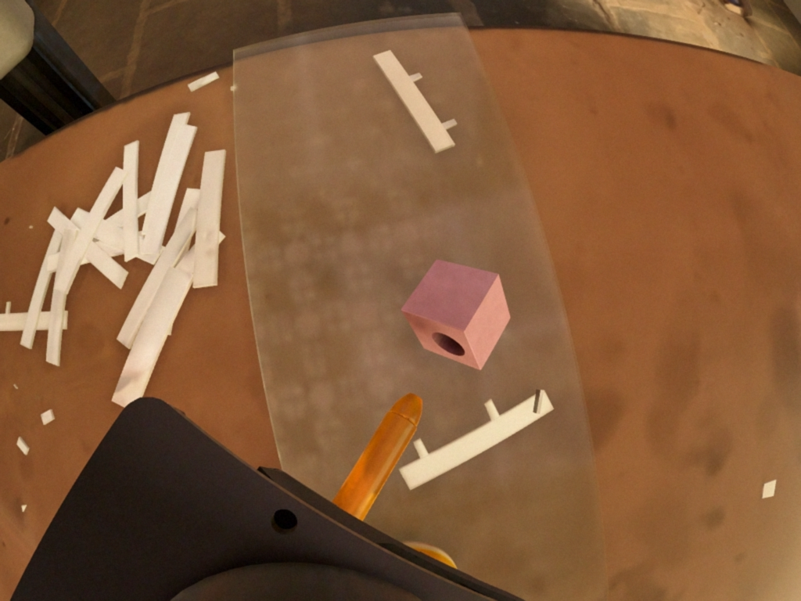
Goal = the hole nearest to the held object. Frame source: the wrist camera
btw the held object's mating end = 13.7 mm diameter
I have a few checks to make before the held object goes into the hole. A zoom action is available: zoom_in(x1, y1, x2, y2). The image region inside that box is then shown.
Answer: zoom_in(310, 290, 550, 530)
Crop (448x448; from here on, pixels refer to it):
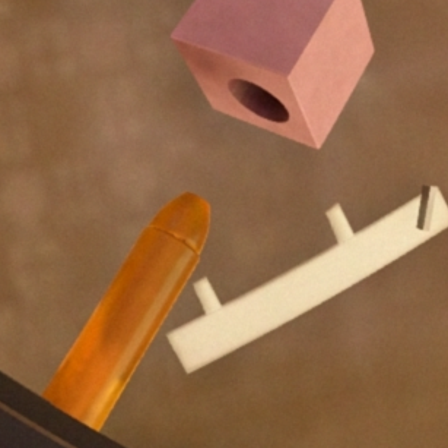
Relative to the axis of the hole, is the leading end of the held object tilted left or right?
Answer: left
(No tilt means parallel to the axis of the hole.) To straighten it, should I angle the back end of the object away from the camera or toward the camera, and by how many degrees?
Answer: Away from the camera, 4 degrees
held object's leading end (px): [197, 199]
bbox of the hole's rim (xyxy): [227, 78, 289, 122]
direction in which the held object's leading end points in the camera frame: [0.49, -0.75, 0.45]
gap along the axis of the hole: 27 mm
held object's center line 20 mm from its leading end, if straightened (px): [147, 275]
